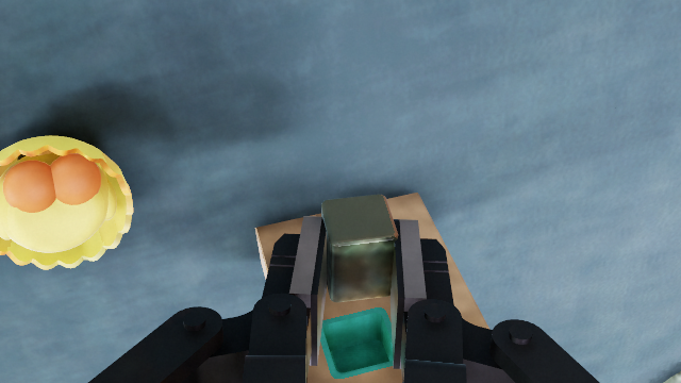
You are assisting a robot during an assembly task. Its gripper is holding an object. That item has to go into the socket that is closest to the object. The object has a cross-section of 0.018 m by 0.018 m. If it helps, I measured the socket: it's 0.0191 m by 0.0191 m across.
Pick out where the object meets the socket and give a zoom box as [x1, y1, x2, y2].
[230, 123, 490, 383]
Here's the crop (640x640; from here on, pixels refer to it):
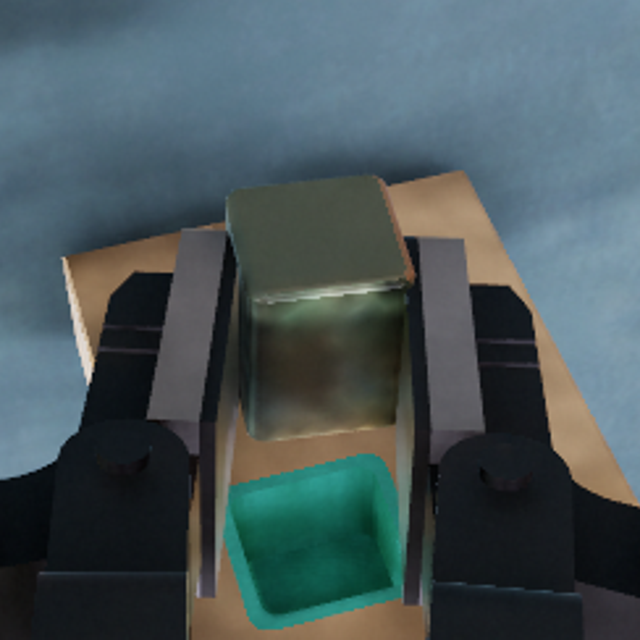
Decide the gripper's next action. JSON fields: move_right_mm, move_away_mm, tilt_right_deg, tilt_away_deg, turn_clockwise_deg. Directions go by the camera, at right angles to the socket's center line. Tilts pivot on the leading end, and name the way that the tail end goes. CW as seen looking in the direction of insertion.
{"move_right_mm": -0.3, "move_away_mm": -0.4, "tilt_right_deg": -3, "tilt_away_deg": -1, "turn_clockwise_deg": -5}
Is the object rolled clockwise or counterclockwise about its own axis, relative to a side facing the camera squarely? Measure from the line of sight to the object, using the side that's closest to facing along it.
counterclockwise
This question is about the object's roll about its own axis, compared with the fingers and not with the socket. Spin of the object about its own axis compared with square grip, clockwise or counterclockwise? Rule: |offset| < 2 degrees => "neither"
counterclockwise
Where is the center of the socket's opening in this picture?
(319, 538)
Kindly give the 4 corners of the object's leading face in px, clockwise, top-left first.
(224, 333), (374, 316), (408, 428), (248, 448)
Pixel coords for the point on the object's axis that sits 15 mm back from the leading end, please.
(316, 284)
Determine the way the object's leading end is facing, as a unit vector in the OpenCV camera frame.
[-0.01, 0.76, 0.65]
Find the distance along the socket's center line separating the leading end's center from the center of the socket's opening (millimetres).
28.5
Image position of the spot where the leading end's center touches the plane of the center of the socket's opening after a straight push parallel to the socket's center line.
(322, 535)
